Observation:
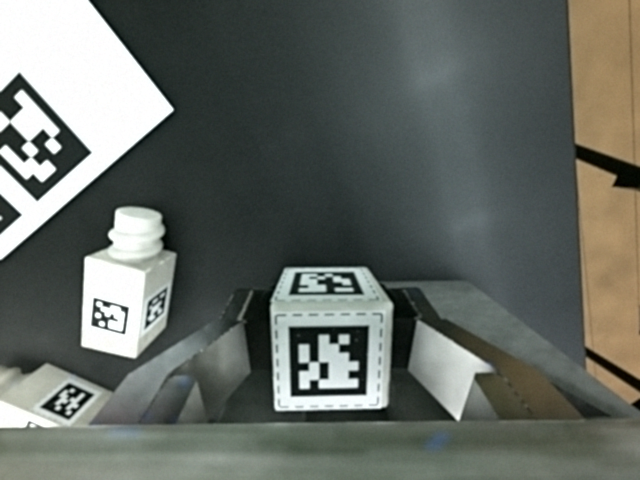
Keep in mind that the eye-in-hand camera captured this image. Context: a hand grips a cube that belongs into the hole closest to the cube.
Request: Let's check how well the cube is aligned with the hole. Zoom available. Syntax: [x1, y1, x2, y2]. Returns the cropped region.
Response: [160, 160, 480, 480]
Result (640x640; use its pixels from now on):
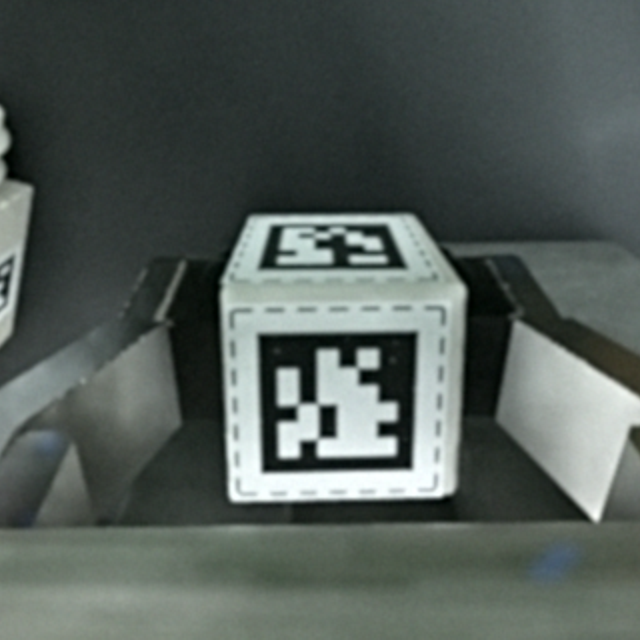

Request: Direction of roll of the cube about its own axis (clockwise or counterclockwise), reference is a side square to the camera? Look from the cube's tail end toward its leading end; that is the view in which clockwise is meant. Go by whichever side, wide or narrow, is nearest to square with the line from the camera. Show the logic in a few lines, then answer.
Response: Across its leading end, its midline runs from [242, 424] to [429, 420]
Square to the camera, that would run from [242, 420] to [431, 424]
So it's rolled about 3° counterclockwise
Final answer: counterclockwise

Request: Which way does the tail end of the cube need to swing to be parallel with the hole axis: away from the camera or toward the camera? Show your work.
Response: If it were straight, the cube would be seen about 46° from end-on
It's seen about 52° from end-on
Its tail end leans 52 - 46 = 6° away from the camera, so its leading end points toward the camera
Final answer: toward

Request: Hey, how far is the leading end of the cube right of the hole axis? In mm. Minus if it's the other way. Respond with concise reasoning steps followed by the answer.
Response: Leading end at [336, 422], hole at [380, 476]
Gap along the axis ≈ 10.8 mm
Pushed straight in, it lands at [336, 475]
Its miss has a component of 44.0 px left
Scale that way ≈ 6.12 px/mm
Offset = 44.0 / 6.12 = 7.2 mm
Final answer: -7.2

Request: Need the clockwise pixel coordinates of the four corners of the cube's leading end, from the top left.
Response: [252, 367], [410, 364], [458, 501], [226, 507]

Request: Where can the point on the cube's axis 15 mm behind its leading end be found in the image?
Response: [336, 335]

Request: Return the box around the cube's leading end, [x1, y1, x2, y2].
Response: [226, 364, 458, 507]

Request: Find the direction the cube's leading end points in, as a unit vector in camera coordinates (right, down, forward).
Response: [0.00, 0.98, 0.18]

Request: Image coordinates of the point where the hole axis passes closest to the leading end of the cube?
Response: [382, 422]

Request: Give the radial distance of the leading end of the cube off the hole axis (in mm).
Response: 7.2 mm
